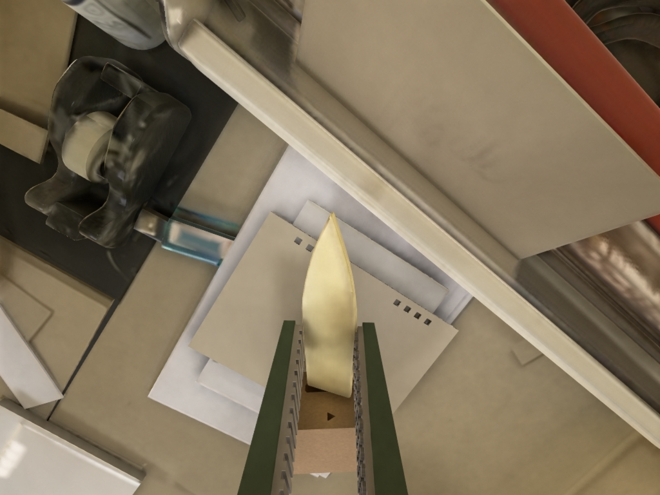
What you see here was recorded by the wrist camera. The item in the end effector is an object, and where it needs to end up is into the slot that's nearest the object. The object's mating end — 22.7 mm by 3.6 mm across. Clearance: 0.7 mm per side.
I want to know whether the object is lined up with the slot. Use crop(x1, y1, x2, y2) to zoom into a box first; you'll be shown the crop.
crop(240, 230, 430, 420)
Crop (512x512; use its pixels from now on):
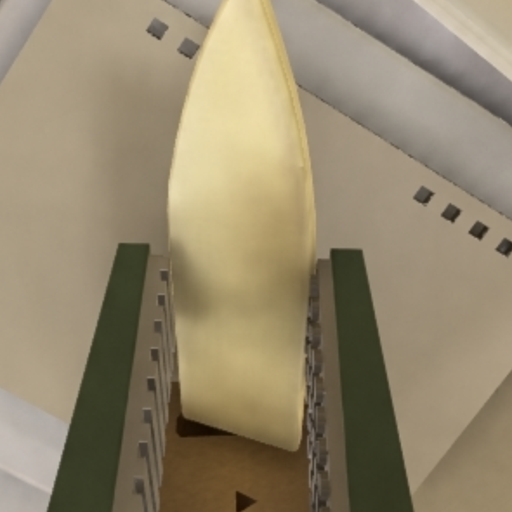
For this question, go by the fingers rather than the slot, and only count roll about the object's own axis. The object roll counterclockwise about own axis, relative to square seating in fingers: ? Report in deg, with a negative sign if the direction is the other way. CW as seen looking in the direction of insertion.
-16
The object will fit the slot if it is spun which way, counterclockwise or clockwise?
counterclockwise
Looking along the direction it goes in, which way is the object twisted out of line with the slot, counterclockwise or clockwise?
It's twisted 20° clockwise out of line.
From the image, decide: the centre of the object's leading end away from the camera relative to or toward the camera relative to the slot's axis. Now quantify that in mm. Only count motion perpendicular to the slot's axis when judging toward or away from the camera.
2 mm toward
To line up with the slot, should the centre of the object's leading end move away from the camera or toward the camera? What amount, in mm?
2 mm away
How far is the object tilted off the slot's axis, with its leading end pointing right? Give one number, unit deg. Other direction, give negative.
-1
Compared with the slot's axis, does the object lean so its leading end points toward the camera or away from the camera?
away
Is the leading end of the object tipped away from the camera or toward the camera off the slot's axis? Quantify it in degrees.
4° away
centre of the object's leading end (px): [240, 428]
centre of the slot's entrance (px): [240, 422]
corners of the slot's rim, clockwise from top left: [176, 413], [303, 408], [306, 432], [175, 437]
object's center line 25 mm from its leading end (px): [241, 344]
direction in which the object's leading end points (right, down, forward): [0.00, 0.83, 0.56]
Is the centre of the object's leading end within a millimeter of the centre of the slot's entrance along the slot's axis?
yes
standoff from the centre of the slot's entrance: 1 mm
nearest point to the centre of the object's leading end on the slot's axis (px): [240, 420]
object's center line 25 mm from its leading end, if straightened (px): [238, 337]
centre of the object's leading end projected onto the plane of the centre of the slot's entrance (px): [240, 430]
